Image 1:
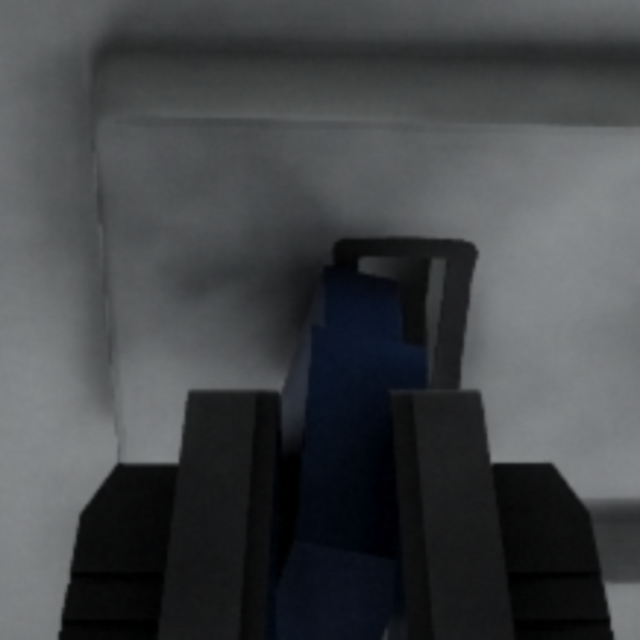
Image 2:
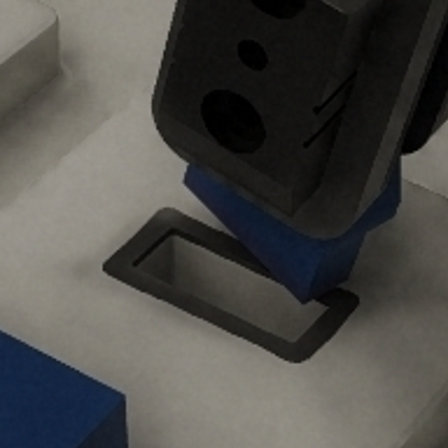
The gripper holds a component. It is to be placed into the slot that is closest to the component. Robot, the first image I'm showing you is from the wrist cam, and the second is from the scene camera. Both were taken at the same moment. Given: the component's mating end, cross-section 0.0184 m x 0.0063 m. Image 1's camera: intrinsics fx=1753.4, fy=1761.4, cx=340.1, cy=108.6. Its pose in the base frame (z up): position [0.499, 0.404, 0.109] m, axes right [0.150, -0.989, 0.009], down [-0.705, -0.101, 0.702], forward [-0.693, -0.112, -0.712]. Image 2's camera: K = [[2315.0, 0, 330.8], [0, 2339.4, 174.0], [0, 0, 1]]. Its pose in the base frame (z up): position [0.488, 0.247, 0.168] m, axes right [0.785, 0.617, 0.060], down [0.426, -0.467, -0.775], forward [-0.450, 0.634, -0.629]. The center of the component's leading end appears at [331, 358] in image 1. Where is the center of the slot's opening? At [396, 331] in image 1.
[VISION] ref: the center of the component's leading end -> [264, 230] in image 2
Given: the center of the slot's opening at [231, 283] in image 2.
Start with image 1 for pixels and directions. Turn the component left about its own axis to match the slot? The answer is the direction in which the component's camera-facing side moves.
yes

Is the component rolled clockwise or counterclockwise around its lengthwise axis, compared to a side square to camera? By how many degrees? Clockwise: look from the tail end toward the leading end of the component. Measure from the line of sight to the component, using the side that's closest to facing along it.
16° clockwise

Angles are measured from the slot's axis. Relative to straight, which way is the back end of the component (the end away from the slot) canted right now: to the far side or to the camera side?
Camera side

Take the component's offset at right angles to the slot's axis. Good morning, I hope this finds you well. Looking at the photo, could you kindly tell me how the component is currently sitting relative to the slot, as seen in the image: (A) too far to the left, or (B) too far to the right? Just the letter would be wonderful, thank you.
A

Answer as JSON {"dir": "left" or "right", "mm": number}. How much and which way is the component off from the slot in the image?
{"dir": "left", "mm": 5.6}
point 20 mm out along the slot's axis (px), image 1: [404, 537]
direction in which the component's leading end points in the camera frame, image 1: [-0.01, -0.52, 0.85]
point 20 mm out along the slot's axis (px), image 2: [238, 122]
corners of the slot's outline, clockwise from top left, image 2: [128, 265], [172, 225], [335, 301], [293, 345]
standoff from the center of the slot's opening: 3.0 mm
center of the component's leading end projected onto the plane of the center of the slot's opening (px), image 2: [263, 253]
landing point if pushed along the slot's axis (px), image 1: [331, 329]

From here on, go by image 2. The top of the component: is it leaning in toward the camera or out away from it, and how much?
In toward the camera, 7 degrees

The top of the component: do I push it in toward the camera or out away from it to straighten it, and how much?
Out away from the camera, 7 degrees

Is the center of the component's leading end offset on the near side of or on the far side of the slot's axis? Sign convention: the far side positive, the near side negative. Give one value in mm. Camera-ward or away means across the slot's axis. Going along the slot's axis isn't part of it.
4.7

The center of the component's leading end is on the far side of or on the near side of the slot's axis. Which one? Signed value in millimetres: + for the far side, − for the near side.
4.7
